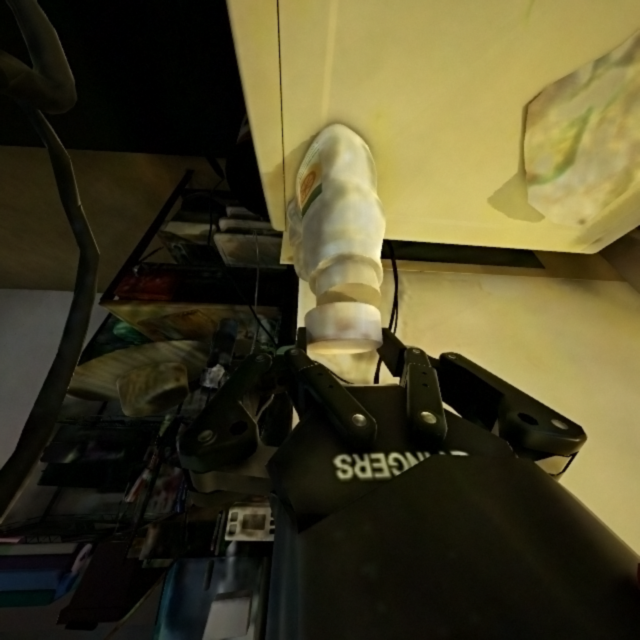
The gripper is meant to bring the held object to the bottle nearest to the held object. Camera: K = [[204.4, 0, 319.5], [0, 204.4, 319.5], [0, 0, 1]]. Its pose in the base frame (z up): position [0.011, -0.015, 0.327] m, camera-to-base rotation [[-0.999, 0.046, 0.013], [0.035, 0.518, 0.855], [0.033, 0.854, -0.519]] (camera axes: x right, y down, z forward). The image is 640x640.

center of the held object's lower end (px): (341, 316)
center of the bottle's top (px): (348, 304)
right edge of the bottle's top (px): (381, 300)
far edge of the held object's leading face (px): (343, 327)
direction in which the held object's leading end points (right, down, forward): [-0.02, -0.94, 0.33]
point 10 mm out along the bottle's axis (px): (349, 314)
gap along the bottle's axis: 11 mm
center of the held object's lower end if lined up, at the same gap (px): (349, 315)
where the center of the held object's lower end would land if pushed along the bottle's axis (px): (340, 305)
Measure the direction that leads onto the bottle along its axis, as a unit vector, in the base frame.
[0.00, 0.00, -1.00]
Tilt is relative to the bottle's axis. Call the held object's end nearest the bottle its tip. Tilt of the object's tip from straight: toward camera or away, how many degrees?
Toward, 12°
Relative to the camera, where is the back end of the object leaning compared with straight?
Away from the camera
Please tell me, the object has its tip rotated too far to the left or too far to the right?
Too far to the right.
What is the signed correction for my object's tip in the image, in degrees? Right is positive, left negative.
-3°
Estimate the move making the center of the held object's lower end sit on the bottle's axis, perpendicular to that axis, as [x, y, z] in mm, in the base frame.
[-6.9, -0.4, 0.0]
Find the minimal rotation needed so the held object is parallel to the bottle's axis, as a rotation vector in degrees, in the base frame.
[12, -1, 0]
